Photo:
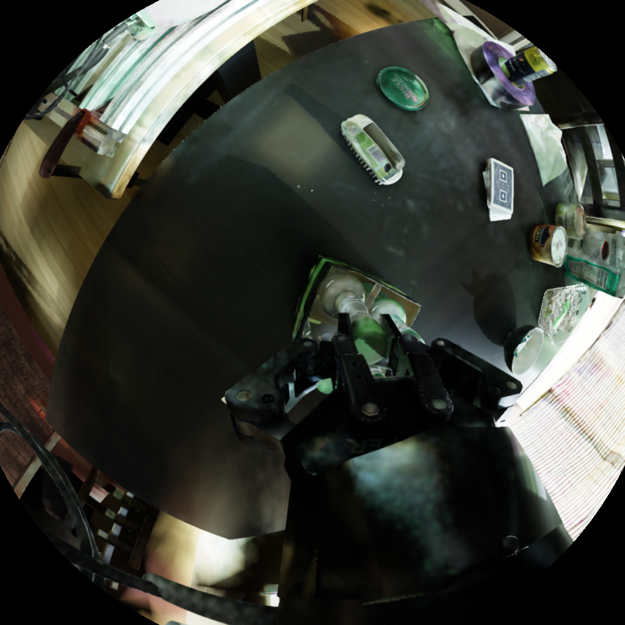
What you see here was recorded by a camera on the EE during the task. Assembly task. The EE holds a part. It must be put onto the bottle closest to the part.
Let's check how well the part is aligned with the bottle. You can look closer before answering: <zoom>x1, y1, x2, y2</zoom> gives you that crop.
<zoom>310, 280, 410, 380</zoom>
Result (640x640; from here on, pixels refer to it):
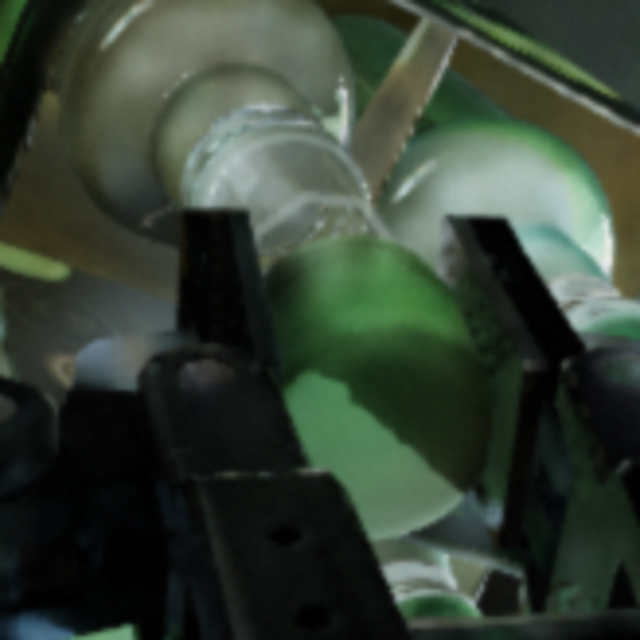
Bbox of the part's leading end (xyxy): [235, 233, 454, 433]
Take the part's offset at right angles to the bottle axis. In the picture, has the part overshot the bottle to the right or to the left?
It has overshot to the left.
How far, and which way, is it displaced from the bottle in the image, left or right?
1.8 mm left
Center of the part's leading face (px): (345, 336)
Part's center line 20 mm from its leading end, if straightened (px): (400, 421)
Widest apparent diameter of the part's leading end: 222 px
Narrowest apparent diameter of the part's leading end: 195 px
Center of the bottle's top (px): (319, 268)
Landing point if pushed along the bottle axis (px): (304, 273)
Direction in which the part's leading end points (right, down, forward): [0.05, -0.37, 0.93]
